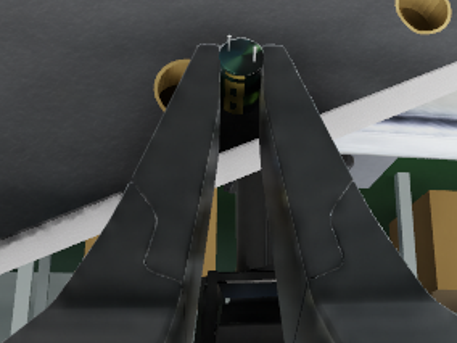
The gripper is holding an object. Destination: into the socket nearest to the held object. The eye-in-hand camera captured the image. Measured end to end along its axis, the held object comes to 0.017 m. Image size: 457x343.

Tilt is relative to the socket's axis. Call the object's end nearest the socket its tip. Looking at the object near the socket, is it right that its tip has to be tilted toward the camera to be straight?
No
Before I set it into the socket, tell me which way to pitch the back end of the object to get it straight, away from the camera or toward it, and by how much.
Toward the camera by 8°
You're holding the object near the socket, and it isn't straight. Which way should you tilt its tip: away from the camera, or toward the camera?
away
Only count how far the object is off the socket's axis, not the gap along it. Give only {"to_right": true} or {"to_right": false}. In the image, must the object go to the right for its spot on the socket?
{"to_right": false}
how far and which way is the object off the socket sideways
9.7 mm right
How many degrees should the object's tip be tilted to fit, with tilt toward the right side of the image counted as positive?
-10°
